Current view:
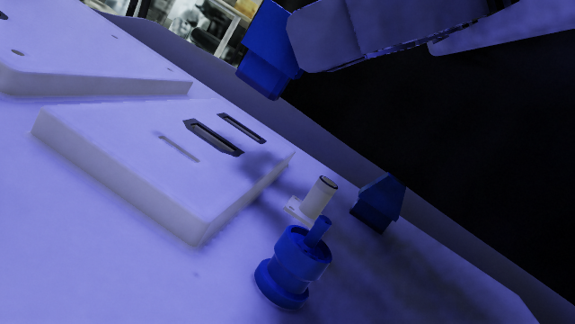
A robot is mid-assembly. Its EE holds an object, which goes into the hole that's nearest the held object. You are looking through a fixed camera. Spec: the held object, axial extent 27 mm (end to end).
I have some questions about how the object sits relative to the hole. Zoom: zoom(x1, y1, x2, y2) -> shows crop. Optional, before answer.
zoom(150, 0, 340, 190)
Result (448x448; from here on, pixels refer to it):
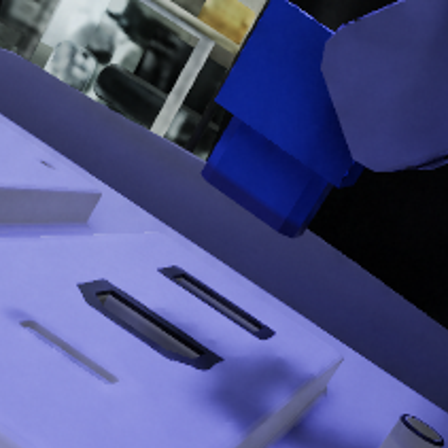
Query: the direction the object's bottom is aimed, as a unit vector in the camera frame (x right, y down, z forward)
[-0.54, 0.78, 0.32]
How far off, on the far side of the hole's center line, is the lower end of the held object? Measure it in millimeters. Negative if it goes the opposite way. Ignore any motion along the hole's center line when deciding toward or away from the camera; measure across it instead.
-1.5
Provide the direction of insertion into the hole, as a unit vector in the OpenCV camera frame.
[-0.53, 0.81, 0.25]
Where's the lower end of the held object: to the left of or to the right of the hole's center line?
right
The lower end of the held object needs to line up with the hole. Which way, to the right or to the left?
left
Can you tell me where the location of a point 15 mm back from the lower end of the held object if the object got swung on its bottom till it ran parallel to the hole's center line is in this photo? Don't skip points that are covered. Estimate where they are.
[302, 116]
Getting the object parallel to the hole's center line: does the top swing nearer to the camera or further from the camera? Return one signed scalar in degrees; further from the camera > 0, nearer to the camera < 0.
4
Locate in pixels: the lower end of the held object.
[249, 206]
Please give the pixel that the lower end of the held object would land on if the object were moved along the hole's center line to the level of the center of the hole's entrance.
[170, 341]
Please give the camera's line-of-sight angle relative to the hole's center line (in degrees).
73
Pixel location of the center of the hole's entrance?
[146, 324]
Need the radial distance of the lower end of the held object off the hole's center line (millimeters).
4.6
